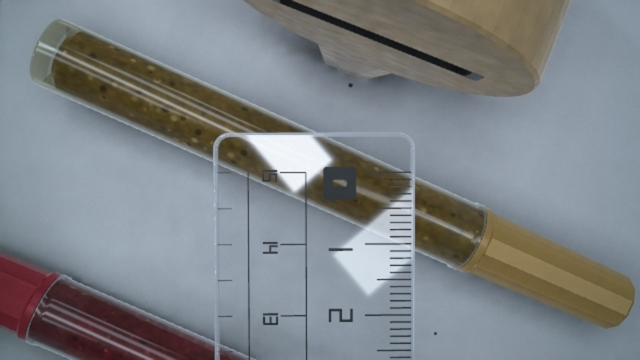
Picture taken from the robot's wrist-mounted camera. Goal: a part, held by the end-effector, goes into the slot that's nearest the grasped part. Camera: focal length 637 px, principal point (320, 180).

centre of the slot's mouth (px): (375, 37)
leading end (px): (314, 132)
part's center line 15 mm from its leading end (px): (314, 239)
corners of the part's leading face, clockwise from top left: (215, 132), (412, 132), (410, 132), (217, 132)
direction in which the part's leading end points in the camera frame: [0.00, -1.00, -0.03]
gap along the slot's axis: 17 mm
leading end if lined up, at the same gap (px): (335, 143)
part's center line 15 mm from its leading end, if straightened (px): (276, 232)
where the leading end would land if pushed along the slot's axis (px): (357, 16)
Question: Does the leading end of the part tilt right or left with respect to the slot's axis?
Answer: left
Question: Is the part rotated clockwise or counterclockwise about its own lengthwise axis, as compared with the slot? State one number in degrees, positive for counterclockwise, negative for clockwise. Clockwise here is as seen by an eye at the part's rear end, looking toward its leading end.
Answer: 3
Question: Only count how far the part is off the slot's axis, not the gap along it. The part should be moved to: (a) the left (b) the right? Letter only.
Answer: b
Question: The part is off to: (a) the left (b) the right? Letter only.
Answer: a
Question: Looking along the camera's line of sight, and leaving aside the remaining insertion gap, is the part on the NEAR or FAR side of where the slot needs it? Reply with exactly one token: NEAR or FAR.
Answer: NEAR
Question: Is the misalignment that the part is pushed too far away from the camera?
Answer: No
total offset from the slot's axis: 9 mm
